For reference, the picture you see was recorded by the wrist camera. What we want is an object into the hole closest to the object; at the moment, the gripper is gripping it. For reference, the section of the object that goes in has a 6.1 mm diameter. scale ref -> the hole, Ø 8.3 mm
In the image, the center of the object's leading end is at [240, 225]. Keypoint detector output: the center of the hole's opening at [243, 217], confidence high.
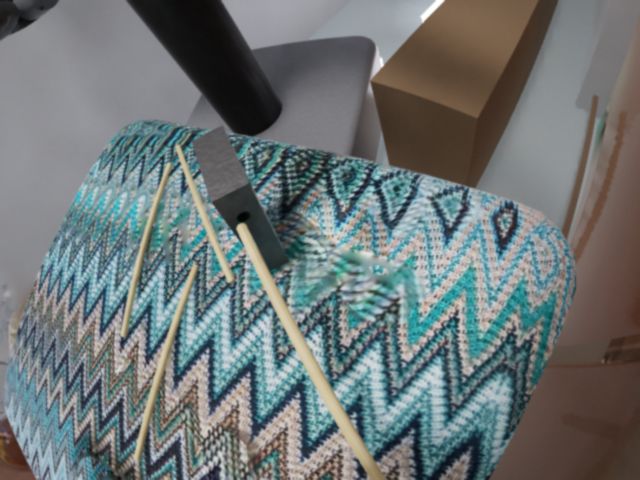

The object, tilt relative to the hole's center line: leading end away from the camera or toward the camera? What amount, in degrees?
toward, 10°

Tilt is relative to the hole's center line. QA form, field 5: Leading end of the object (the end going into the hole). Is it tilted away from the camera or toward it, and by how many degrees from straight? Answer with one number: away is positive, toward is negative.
-10°

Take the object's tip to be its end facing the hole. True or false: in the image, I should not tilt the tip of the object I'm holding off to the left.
True

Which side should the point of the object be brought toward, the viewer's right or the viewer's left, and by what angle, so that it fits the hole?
The viewer's right, 2°

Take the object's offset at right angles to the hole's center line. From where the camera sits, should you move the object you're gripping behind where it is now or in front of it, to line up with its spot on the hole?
Behind

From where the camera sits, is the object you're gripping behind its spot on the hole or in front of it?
In front
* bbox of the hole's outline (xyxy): [236, 211, 250, 221]
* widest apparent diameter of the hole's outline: 15 px
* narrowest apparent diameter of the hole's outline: 9 px
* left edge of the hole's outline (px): [236, 219]
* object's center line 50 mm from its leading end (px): [279, 305]
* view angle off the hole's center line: 53°
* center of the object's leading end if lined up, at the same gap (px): [247, 224]
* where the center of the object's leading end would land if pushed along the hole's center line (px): [237, 217]
